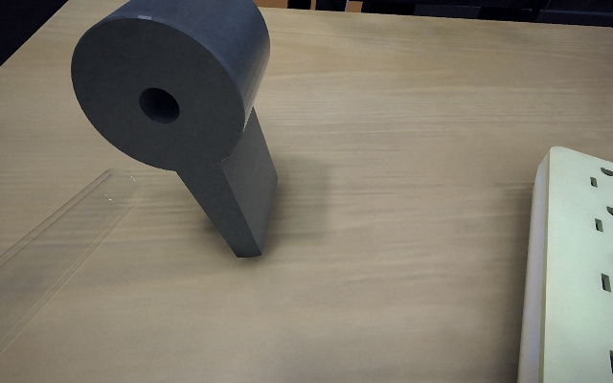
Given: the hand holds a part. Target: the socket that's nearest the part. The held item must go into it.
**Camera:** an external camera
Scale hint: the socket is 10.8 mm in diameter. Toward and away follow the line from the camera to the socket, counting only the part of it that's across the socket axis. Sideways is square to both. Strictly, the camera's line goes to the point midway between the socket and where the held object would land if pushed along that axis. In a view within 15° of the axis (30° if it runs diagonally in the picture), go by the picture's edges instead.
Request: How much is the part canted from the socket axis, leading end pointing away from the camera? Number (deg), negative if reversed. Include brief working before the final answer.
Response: If it were straight, the part would be seen about 51° from end-on
It's seen about 40° from end-on
Its rear end leans 51 - 40 = 11° toward the camera, so its leading end points away from the camera
Final answer: +11
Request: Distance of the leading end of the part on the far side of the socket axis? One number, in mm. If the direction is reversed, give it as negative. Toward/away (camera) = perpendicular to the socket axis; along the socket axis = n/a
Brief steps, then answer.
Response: Leading end at (122, 187), socket at (159, 106)
Gap along the axis ≈ 28.4 mm
Pushed straight in, it lands at (168, 119)
Its miss has a component of 5.7 px away from the camera
Scale that way ≈ 2.86 px/mm
Offset = 5.7 / 2.86 = 2.0 mm
Final answer: +2.0
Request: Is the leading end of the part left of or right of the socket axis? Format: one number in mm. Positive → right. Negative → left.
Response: +3.6
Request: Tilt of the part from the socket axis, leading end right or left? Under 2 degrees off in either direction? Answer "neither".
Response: right
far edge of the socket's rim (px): (150, 118)
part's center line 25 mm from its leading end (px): (46, 259)
